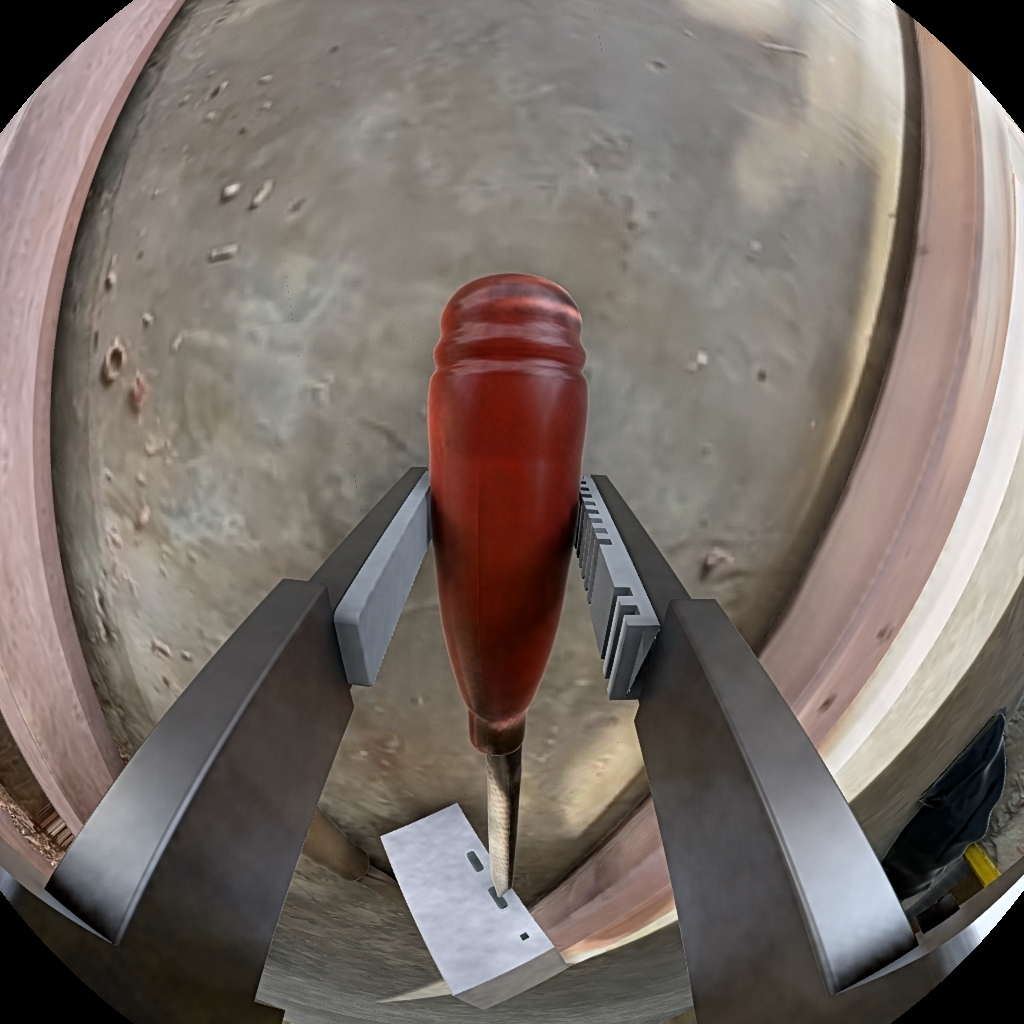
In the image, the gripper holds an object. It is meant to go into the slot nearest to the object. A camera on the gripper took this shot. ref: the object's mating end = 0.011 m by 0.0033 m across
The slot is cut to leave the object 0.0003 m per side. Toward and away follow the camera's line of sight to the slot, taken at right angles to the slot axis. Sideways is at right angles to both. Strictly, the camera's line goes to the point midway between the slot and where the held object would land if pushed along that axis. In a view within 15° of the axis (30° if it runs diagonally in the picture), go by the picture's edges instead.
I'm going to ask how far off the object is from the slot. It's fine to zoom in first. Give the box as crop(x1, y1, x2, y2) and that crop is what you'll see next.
crop(440, 820, 540, 920)
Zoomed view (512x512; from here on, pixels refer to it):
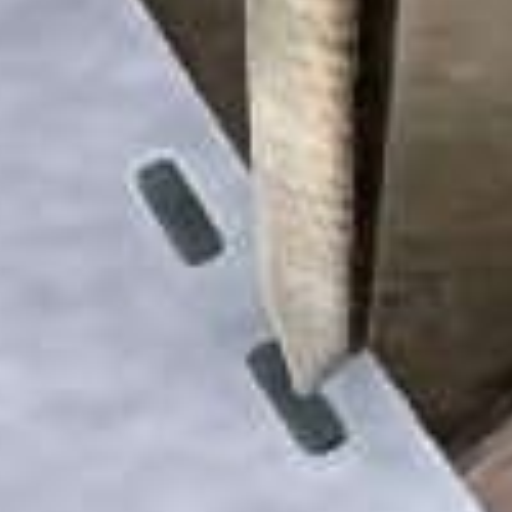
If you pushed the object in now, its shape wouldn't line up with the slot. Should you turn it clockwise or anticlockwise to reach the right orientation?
Turn it clockwise.
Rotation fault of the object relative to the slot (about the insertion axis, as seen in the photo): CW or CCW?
CCW
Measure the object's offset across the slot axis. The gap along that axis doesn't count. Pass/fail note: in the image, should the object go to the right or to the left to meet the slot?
To the left
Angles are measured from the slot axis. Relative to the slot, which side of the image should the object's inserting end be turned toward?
Right
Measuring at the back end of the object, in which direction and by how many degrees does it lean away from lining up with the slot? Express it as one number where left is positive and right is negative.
-15°
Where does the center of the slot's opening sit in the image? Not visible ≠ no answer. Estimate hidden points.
[296, 396]
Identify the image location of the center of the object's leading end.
[311, 387]
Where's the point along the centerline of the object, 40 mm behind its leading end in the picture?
[320, 108]
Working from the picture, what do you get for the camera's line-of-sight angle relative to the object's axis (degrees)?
29°
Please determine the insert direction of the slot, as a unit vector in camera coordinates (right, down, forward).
[0.21, 0.93, 0.29]
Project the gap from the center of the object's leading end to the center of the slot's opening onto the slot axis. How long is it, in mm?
2 mm
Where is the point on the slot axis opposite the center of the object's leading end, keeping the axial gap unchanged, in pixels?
[290, 389]
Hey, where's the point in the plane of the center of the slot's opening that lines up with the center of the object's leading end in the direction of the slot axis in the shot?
[316, 394]
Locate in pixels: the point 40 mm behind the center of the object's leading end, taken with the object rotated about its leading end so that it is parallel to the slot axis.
[162, 166]
